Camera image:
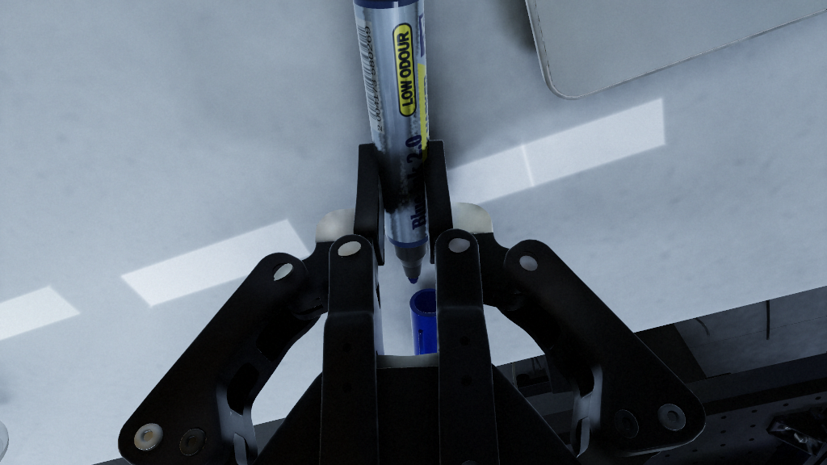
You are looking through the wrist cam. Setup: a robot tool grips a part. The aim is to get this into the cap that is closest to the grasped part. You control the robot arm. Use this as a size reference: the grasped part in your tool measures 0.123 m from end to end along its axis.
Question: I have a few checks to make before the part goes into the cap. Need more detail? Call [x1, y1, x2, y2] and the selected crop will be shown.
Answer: [350, 210, 480, 340]
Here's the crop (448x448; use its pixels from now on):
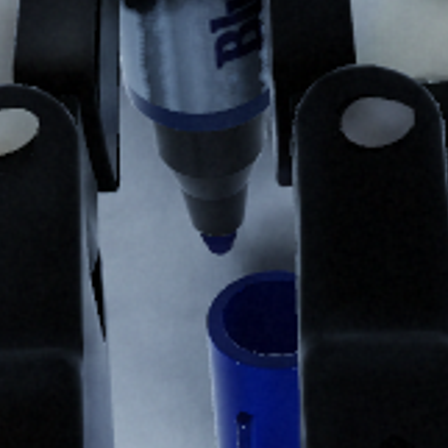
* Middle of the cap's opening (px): [275, 316]
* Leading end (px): [220, 252]
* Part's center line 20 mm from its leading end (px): [210, 142]
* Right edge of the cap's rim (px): [328, 314]
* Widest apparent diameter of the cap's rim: 106 px
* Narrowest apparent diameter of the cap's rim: 76 px
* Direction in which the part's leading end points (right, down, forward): [0.06, 0.72, 0.69]
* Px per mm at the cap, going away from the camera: 5.6
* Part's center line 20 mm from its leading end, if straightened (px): [213, 127]
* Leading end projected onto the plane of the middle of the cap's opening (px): [223, 305]
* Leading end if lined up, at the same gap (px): [273, 263]

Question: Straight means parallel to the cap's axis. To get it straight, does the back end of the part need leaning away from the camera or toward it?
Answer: Away from the camera

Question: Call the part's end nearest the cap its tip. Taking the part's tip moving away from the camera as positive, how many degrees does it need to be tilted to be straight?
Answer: -8°

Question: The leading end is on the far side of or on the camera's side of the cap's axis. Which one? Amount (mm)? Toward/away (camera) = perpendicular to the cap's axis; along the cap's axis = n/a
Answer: 2.5 mm to the far side

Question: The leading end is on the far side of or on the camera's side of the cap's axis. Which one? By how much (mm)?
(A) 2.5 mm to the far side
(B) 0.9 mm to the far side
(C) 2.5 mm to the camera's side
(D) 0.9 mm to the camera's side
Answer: A
